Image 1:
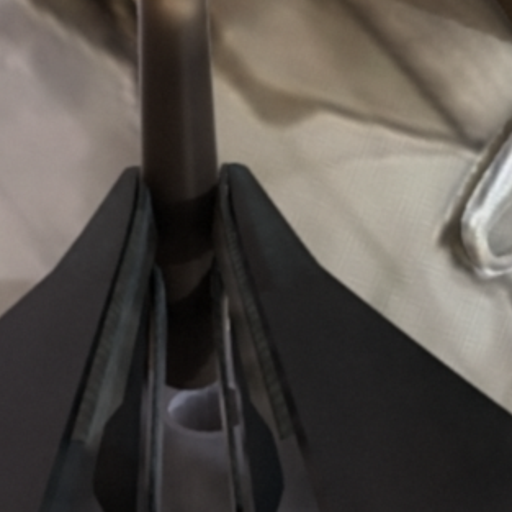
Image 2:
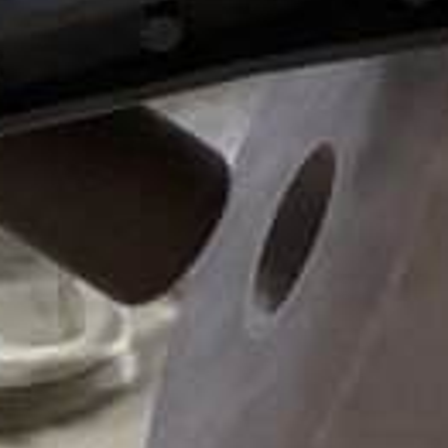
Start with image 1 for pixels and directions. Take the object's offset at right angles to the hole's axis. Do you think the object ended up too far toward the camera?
No

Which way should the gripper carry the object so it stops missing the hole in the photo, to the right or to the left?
It should carry it to the right.

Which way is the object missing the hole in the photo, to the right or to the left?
It's missing it to the left.

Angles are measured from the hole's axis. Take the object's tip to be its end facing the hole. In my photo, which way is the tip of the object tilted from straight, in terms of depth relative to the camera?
Away from the camera
